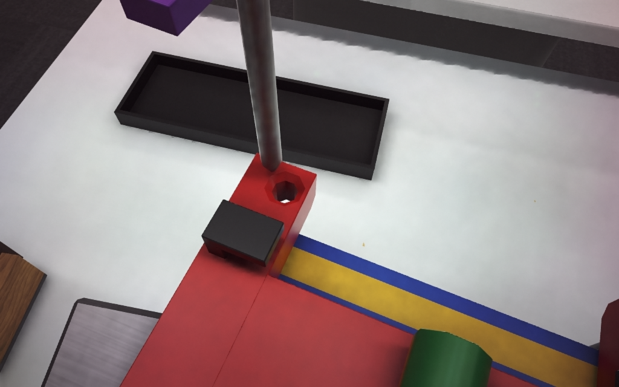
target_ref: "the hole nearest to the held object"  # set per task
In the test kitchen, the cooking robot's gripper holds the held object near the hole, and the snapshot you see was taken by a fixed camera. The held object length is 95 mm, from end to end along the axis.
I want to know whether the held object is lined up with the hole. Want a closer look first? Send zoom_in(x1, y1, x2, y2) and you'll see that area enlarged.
zoom_in(190, 60, 350, 220)
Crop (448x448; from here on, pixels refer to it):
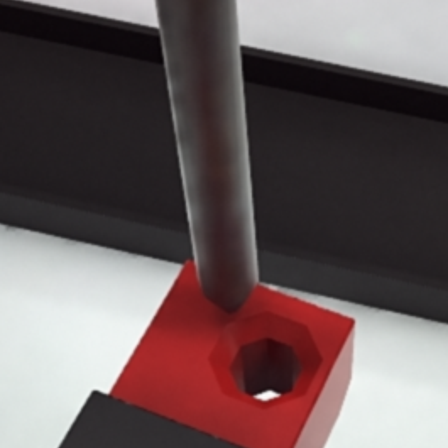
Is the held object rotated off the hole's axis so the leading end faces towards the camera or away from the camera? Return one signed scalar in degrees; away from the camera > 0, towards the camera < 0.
-1
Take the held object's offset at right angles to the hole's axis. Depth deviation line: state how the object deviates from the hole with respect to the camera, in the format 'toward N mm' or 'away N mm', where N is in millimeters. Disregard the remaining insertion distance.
away 6 mm
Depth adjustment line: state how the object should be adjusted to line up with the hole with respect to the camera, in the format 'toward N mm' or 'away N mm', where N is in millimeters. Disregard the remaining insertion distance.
toward 6 mm
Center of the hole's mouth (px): (265, 359)
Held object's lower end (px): (231, 306)
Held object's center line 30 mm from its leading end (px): (208, 112)
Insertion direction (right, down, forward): [-0.02, 0.50, 0.86]
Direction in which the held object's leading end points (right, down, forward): [-0.01, 0.52, 0.85]
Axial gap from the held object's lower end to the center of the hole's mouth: 1 mm
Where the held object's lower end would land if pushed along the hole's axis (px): (231, 312)
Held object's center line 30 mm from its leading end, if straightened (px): (213, 117)
